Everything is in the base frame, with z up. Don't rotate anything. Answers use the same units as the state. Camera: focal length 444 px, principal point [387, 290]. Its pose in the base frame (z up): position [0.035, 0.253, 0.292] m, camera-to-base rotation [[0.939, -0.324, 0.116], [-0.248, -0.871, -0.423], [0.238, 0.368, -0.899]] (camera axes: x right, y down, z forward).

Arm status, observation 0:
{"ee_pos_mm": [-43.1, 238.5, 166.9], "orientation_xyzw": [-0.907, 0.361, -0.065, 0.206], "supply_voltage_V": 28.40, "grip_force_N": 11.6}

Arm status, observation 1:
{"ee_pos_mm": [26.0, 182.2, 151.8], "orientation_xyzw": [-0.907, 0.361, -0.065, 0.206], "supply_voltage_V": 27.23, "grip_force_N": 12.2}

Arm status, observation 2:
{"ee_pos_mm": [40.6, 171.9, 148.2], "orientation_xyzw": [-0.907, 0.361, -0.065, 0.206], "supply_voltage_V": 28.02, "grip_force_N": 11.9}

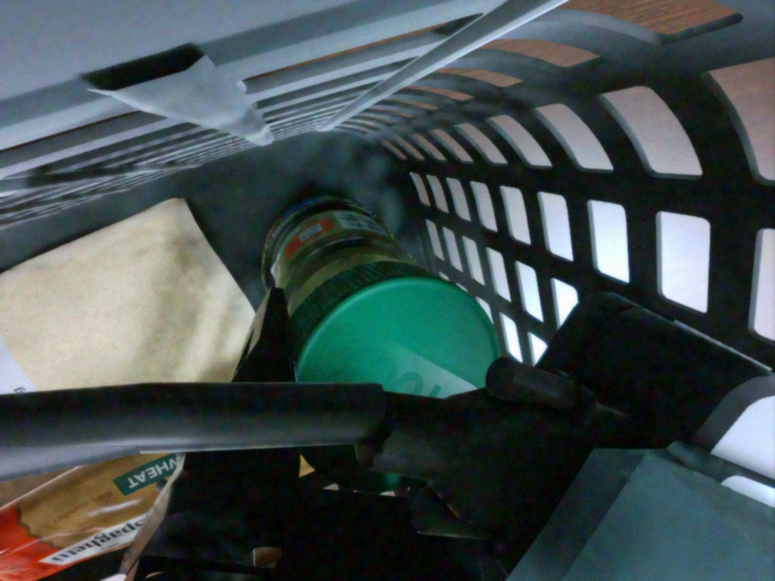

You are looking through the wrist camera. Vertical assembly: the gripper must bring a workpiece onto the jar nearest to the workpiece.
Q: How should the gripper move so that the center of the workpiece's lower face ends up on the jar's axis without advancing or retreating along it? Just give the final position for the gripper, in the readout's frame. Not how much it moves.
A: [40.9, 166.9, 148.2]
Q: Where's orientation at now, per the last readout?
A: [-0.907, 0.361, -0.065, 0.206]
